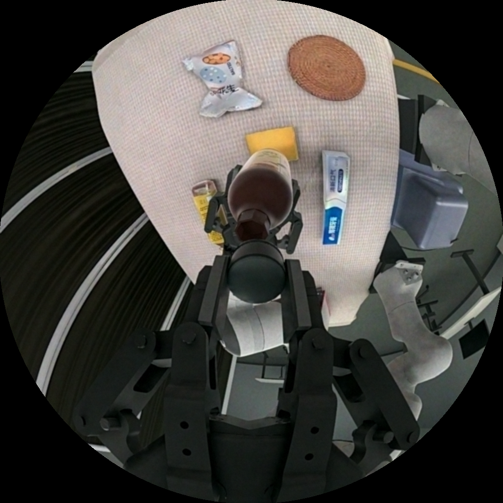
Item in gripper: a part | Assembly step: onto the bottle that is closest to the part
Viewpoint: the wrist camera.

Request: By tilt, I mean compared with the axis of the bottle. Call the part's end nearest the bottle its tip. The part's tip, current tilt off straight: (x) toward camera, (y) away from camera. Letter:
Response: y
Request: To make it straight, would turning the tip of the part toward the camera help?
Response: Yes
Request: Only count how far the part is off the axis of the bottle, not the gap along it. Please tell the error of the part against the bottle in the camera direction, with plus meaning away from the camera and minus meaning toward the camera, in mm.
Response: -2.5 mm
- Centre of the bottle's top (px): x=251, y=232
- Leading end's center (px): x=257, y=264
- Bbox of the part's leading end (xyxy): [230, 239, 283, 285]
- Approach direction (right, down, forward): [0.14, -0.68, 0.72]
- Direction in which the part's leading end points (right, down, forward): [0.05, -0.43, 0.90]
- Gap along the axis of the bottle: 29.8 mm
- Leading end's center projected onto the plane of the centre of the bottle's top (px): x=262, y=231
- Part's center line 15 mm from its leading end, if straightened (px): x=253, y=285
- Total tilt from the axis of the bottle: 18°
